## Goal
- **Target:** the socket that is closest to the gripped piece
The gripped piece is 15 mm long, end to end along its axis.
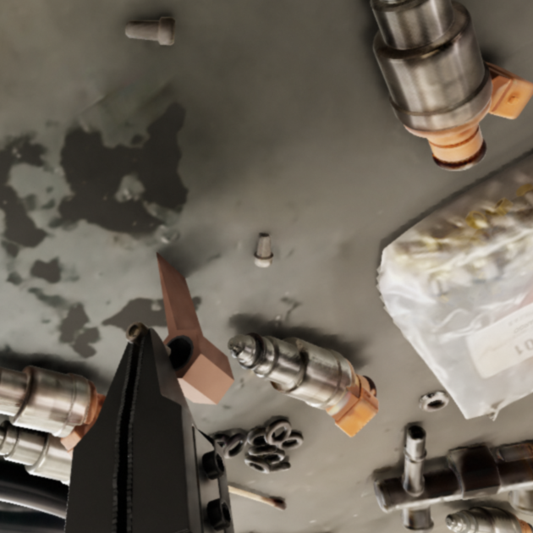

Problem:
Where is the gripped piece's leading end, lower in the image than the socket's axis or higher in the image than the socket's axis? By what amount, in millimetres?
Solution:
1.9 mm lower
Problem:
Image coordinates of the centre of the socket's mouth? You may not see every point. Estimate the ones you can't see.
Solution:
(176, 353)
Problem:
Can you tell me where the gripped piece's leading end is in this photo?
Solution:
(167, 354)
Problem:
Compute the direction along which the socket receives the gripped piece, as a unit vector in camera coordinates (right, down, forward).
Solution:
[0.57, 0.60, 0.56]
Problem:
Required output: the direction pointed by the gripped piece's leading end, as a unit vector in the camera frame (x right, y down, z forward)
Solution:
[0.62, 0.58, 0.53]
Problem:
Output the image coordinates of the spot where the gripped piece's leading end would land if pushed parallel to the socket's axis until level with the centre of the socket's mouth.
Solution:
(171, 357)
